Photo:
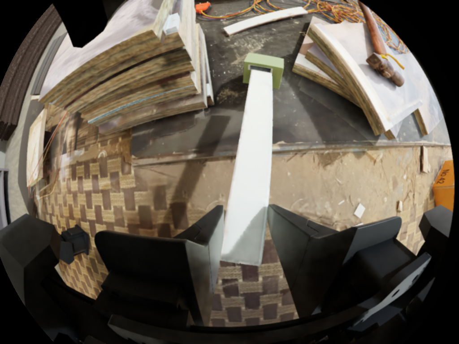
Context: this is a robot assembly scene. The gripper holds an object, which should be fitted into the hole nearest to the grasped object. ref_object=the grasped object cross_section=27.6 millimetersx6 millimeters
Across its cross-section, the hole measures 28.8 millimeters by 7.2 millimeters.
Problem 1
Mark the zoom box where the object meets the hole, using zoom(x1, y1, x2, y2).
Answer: zoom(220, 40, 320, 140)
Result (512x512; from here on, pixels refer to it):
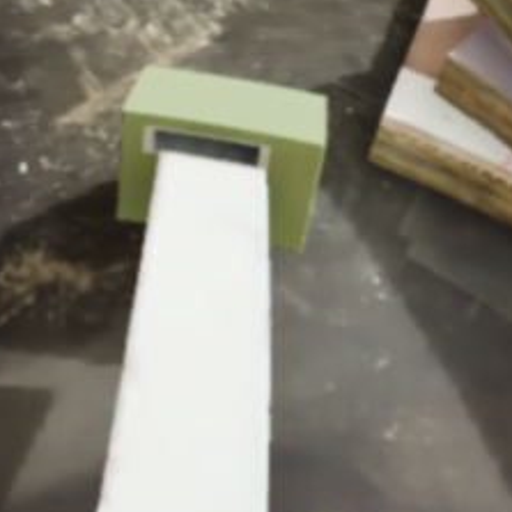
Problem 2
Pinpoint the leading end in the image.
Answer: [211, 168]
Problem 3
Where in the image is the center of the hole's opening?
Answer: [205, 148]
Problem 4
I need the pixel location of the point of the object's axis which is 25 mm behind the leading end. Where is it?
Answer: [208, 215]
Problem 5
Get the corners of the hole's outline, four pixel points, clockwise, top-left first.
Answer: [154, 129], [260, 146], [256, 169], [152, 151]
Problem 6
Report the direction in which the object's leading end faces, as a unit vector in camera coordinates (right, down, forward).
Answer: [0.17, -0.88, 0.45]
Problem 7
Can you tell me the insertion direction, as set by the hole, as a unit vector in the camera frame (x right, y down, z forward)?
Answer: [0.25, -0.85, 0.46]
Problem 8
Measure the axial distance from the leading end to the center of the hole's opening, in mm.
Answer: 11.7 mm
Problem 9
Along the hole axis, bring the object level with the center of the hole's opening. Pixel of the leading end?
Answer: [216, 149]
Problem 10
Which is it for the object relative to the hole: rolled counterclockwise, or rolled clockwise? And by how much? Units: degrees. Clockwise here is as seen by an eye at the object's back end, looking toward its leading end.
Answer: Clockwise, 2.9°
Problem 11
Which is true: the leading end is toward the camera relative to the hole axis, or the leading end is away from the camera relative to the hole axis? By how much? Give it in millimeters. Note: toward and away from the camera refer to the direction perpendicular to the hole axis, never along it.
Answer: Toward, 0.5 mm
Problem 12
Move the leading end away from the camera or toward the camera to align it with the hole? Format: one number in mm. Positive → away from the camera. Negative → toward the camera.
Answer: +0.5
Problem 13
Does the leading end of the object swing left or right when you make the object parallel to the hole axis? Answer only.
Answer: Right
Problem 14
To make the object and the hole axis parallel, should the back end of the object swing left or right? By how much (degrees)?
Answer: Left, 4.8°
